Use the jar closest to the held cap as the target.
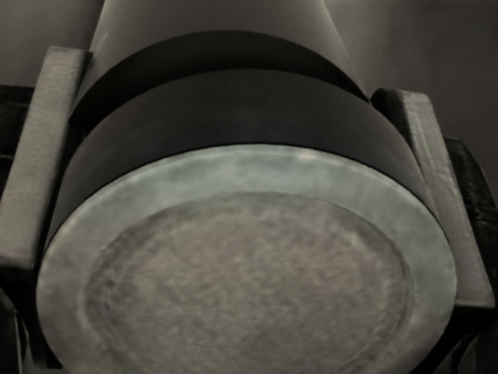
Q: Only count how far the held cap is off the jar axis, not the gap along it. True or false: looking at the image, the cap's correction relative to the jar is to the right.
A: False
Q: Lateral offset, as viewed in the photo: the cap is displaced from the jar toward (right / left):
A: Right
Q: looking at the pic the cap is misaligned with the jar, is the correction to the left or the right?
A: to the left
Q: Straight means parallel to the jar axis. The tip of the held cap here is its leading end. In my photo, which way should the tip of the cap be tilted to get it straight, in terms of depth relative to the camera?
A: Away from the camera
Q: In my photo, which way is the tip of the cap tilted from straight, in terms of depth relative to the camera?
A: Toward the camera
